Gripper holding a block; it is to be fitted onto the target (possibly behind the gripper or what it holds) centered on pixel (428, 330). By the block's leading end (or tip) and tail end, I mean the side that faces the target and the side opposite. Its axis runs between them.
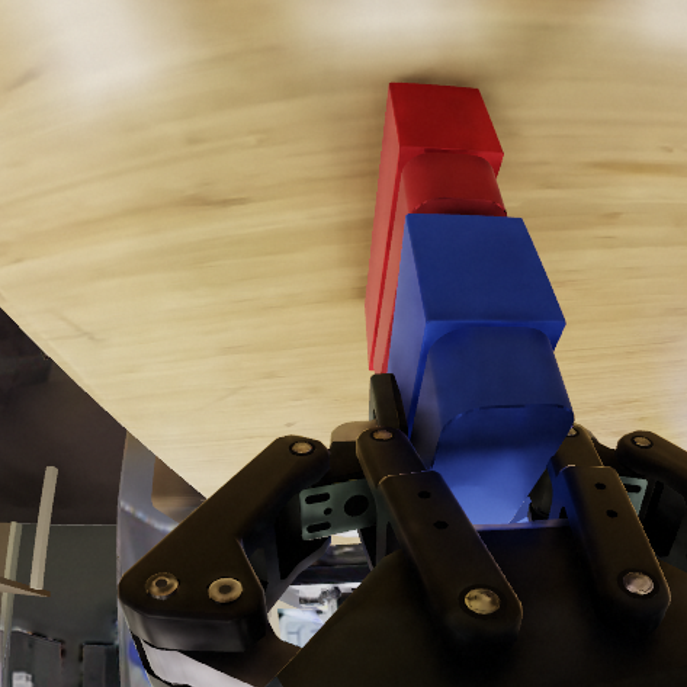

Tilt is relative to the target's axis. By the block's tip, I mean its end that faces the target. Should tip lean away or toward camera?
toward
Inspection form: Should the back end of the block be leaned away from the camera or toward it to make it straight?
The back end should be leaned 8° away from the camera.
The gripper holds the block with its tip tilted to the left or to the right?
The tip is tilted to the left.
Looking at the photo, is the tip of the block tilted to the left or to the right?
To the left.
